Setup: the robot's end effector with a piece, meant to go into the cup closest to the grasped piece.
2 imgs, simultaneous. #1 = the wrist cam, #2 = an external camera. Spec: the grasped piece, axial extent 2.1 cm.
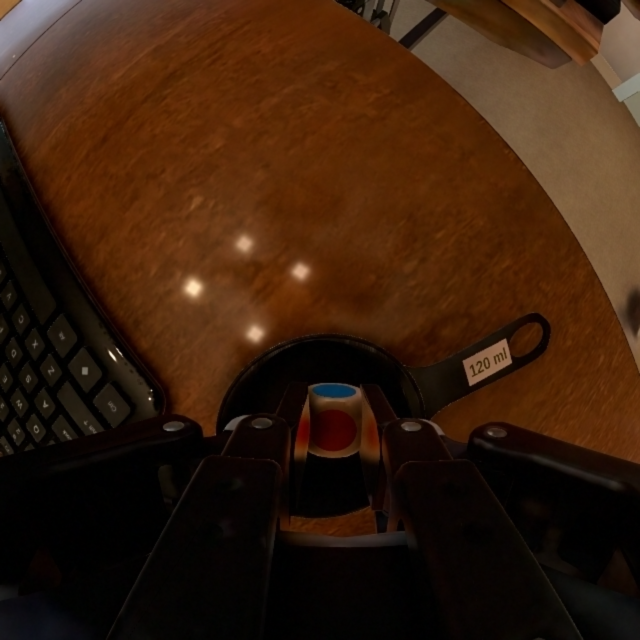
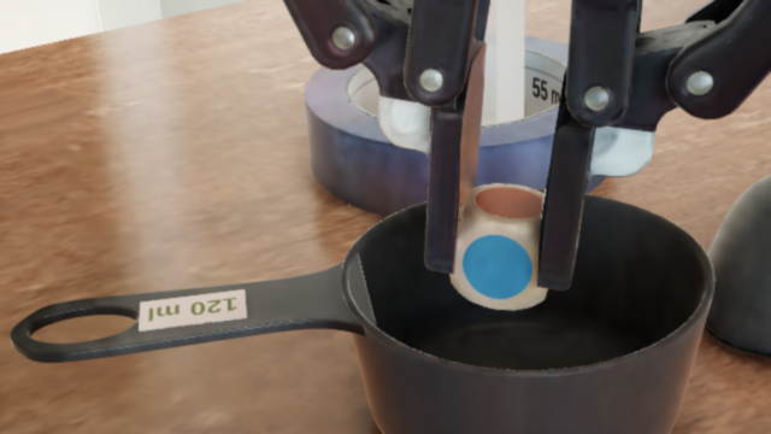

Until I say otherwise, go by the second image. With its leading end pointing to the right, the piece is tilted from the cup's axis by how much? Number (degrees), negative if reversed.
-6

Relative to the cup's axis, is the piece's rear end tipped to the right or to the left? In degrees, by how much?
right, 6°

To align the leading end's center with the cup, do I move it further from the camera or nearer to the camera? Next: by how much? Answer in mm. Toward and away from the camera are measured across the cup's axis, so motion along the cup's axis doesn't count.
further, 12.9 mm

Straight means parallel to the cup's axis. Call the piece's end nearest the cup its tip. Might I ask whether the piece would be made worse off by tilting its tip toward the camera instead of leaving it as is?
Yes

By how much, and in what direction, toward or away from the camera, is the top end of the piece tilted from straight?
2° away from the camera

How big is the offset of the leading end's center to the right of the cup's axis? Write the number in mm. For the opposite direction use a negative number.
-5.7

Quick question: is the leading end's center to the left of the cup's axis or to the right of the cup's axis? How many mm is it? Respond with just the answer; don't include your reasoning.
left, 5.7 mm
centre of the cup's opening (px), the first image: (321, 437)
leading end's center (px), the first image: (332, 408)
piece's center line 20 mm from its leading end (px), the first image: (332, 429)
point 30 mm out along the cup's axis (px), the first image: (327, 474)
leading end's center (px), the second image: (500, 287)
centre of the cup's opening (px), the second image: (525, 269)
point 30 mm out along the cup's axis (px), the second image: (527, 153)
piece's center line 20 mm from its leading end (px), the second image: (510, 207)
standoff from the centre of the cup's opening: 3.0 mm
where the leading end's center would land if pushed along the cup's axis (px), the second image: (500, 299)
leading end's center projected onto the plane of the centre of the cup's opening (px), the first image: (332, 405)

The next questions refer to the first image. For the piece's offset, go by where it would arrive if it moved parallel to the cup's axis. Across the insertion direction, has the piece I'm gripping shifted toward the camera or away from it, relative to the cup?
It has shifted toward the camera.

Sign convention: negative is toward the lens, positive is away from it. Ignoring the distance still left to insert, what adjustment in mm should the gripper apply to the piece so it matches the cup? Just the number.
12.4

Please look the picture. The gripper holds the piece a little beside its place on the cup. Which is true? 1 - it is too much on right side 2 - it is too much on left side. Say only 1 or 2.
1

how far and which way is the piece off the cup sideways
6.7 mm right
